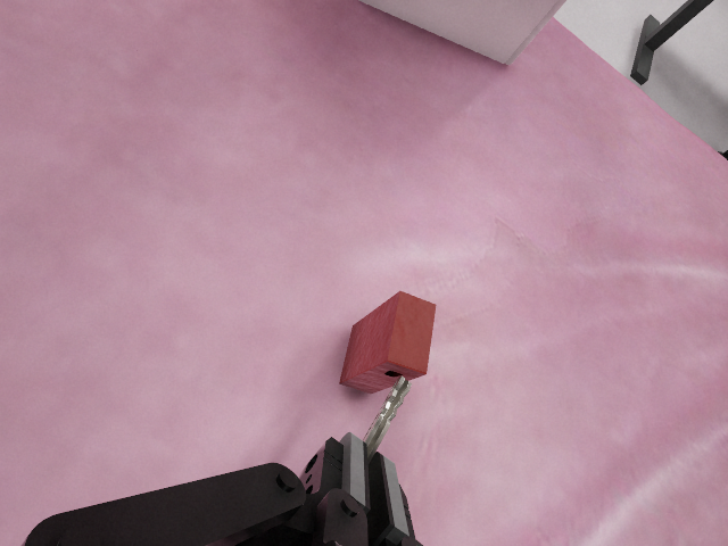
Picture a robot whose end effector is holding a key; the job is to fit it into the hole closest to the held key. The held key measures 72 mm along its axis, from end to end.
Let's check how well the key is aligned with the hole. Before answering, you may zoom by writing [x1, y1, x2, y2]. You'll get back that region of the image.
[330, 350, 450, 470]
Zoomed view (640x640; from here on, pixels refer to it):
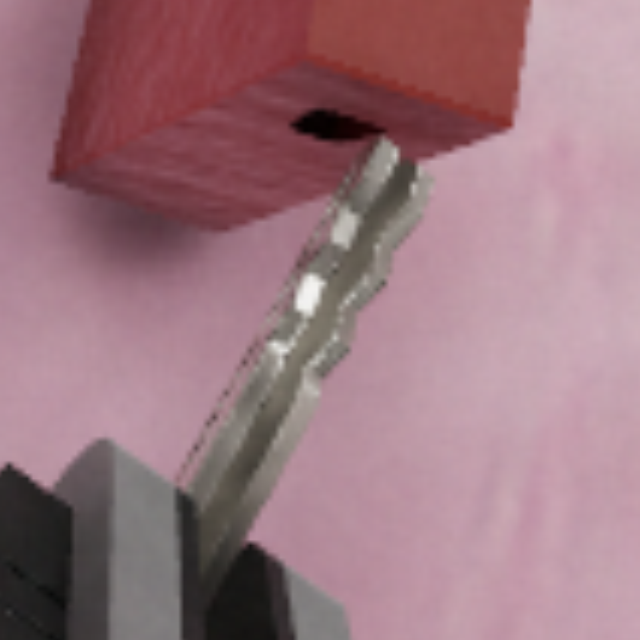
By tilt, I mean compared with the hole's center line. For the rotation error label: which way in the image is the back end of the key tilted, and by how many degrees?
Left, 19°
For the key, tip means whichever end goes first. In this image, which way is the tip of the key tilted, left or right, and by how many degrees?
Right, 19 degrees
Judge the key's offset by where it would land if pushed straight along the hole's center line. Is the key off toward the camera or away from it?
toward
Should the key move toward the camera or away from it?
away
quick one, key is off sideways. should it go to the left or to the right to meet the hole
to the left
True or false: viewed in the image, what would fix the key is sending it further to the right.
False
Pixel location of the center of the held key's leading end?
x=398, y=152
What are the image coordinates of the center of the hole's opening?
x=333, y=127
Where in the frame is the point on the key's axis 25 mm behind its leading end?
x=218, y=479
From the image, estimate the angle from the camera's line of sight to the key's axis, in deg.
75°
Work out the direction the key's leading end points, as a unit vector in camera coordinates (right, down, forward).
[0.51, -0.76, 0.41]
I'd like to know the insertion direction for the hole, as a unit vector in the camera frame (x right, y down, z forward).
[0.20, -0.86, 0.47]
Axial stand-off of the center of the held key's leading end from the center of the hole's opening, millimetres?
2.8 mm
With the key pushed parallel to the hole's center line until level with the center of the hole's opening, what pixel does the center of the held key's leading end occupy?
x=404, y=114
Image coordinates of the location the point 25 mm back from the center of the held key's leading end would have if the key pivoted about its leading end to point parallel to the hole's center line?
x=338, y=528
